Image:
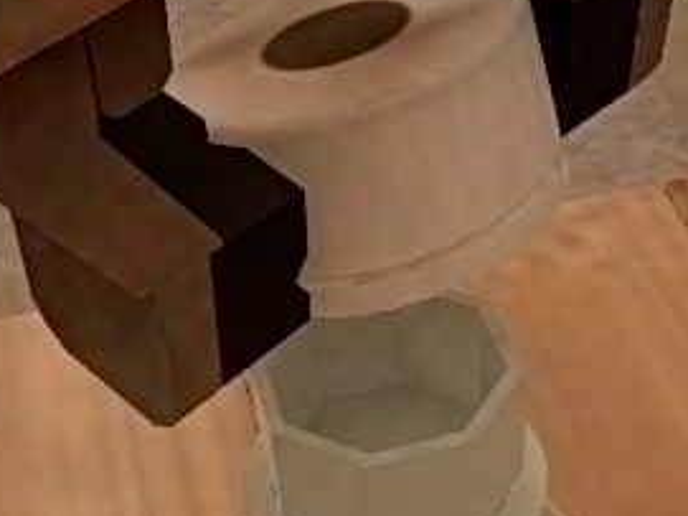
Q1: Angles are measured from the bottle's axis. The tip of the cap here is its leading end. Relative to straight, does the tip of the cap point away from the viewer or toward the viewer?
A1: toward

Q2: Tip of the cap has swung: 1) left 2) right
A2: 2

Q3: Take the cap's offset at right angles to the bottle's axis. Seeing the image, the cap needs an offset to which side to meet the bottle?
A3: The left

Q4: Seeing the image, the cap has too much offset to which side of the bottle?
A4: The right

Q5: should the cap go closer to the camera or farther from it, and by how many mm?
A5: closer to the camera, 1 mm

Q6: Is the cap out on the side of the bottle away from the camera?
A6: Yes

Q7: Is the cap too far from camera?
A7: Yes
